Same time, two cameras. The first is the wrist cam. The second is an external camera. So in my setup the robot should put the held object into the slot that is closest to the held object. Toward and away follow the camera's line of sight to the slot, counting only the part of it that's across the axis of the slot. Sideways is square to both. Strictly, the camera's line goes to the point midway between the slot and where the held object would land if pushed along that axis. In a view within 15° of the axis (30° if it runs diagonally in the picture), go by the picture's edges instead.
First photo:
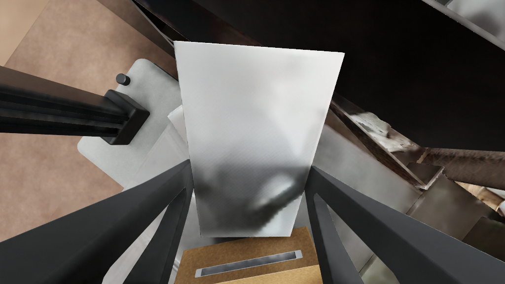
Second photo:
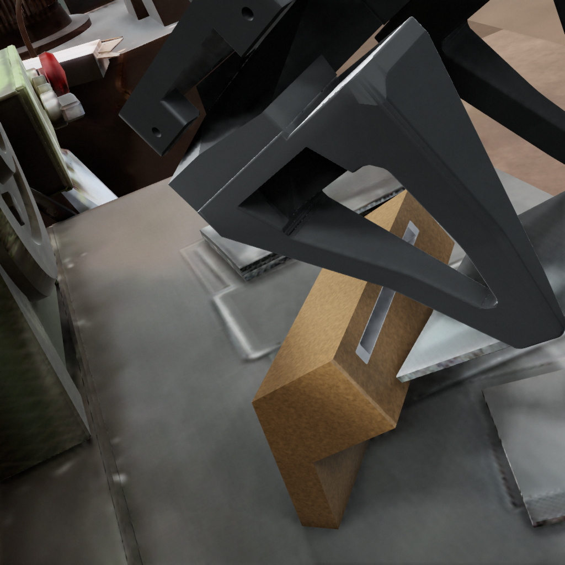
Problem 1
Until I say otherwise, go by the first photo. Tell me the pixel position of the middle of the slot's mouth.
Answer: (247, 263)
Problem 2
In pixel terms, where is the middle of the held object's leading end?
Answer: (246, 235)
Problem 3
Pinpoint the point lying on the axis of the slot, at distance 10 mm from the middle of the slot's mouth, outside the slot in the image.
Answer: (243, 254)
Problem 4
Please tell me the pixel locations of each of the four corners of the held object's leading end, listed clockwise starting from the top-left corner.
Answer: (201, 233), (289, 232), (290, 236), (201, 237)
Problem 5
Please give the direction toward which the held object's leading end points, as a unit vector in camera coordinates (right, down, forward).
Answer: [-0.07, 0.85, 0.52]
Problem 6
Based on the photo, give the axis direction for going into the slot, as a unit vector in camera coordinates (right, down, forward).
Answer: [0.23, 0.87, 0.45]
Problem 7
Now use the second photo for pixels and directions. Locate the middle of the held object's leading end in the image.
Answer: (441, 305)
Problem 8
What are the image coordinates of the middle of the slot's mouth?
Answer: (390, 284)
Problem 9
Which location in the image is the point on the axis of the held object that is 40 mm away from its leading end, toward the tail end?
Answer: (540, 261)
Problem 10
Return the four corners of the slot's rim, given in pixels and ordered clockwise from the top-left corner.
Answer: (408, 226), (416, 236), (370, 355), (359, 344)
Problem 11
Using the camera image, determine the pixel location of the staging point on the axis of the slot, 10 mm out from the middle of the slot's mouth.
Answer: (415, 270)
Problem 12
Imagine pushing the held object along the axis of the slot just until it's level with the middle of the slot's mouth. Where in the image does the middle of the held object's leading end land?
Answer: (416, 318)
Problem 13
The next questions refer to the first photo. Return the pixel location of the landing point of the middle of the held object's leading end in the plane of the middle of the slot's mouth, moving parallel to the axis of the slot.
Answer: (249, 243)
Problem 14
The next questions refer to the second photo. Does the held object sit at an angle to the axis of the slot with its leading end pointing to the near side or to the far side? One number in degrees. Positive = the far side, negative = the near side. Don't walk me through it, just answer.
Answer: 17.3
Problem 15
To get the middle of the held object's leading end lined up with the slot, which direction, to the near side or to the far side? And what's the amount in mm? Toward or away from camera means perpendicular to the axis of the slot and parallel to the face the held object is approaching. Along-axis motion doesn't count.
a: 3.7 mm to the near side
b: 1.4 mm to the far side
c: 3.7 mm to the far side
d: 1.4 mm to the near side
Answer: a
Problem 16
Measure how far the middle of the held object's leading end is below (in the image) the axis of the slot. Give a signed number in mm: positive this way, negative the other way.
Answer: 12.7
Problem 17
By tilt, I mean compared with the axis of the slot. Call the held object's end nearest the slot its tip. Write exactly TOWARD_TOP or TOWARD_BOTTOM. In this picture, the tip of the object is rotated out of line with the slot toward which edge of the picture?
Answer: TOWARD_TOP
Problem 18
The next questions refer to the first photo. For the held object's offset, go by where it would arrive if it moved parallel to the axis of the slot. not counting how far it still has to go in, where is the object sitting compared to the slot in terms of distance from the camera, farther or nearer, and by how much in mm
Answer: farther, 11.8 mm
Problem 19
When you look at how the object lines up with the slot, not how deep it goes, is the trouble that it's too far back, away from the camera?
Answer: Yes
